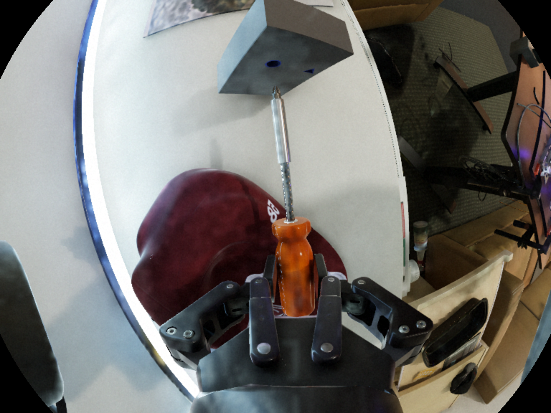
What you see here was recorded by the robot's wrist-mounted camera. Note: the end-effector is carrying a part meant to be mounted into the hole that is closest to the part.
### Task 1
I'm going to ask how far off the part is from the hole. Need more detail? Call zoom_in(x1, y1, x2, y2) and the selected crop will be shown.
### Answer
zoom_in(230, 40, 330, 140)
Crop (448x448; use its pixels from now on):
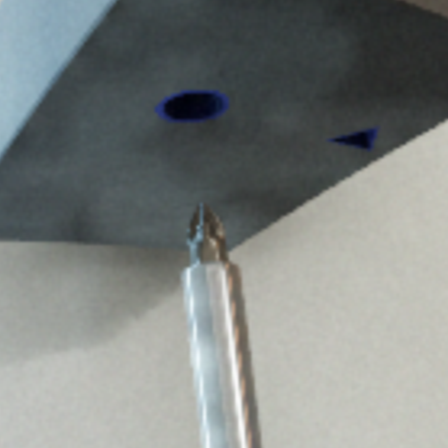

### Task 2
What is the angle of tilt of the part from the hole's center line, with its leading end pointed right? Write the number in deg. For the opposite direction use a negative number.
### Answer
-1

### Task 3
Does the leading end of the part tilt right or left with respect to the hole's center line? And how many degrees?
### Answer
left, 1 degree

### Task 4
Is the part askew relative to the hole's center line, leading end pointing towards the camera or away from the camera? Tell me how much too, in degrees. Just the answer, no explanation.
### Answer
towards, 1 degree

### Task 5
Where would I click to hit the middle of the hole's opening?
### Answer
(193, 106)

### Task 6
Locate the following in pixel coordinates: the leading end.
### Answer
(202, 204)

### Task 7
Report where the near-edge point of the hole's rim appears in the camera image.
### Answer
(191, 92)

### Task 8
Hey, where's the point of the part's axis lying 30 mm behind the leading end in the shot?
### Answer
(223, 370)

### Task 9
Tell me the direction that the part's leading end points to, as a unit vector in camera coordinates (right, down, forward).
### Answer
[-0.11, -0.98, -0.18]

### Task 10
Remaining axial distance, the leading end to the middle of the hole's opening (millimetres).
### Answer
18.3 mm

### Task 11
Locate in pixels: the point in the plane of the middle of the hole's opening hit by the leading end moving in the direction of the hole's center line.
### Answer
(191, 113)

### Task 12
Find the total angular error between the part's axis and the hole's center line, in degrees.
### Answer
1 degree
